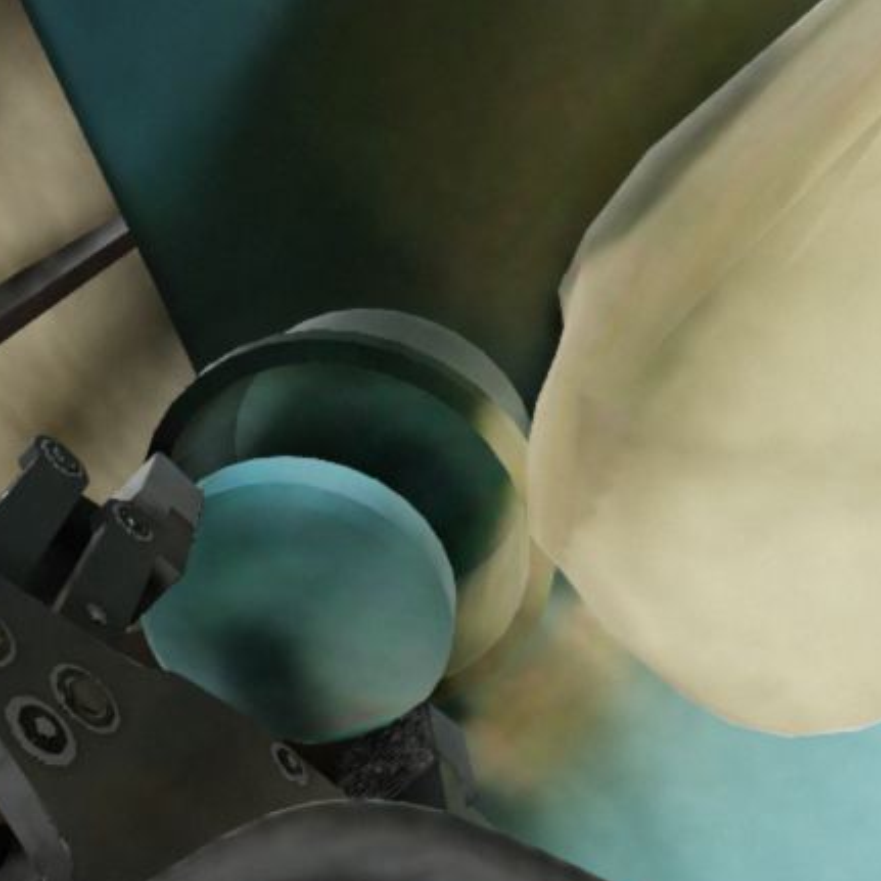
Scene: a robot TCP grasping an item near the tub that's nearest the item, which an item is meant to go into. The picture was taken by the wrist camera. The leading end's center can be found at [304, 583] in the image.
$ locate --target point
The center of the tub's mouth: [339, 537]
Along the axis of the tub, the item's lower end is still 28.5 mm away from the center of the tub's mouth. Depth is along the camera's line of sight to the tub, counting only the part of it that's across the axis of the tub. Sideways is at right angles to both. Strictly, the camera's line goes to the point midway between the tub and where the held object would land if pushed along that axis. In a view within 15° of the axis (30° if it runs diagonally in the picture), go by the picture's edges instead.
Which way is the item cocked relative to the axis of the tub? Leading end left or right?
Left
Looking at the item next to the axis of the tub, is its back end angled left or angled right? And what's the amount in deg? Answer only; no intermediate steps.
6° right
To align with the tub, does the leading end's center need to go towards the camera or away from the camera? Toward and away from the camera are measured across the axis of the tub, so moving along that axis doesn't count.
Away
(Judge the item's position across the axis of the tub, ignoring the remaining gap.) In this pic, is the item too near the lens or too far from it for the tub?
Too near
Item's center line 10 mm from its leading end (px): [291, 625]
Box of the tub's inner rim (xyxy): [162, 363, 529, 689]
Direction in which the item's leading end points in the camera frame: [0.16, -0.48, 0.86]
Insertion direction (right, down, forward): [0.26, -0.45, 0.86]
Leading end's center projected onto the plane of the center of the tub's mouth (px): [352, 489]
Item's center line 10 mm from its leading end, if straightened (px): [283, 623]
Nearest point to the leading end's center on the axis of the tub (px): [289, 635]
